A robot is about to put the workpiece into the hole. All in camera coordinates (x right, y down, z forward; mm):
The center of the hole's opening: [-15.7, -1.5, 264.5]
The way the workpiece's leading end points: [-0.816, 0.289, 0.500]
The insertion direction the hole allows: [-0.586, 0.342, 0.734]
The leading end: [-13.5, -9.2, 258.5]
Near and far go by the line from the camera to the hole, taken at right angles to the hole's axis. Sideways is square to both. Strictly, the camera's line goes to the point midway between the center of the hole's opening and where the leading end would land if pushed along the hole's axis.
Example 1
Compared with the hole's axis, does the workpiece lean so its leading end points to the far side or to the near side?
near side
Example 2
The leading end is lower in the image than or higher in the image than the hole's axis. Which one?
higher
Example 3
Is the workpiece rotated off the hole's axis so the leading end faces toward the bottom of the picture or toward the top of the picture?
up
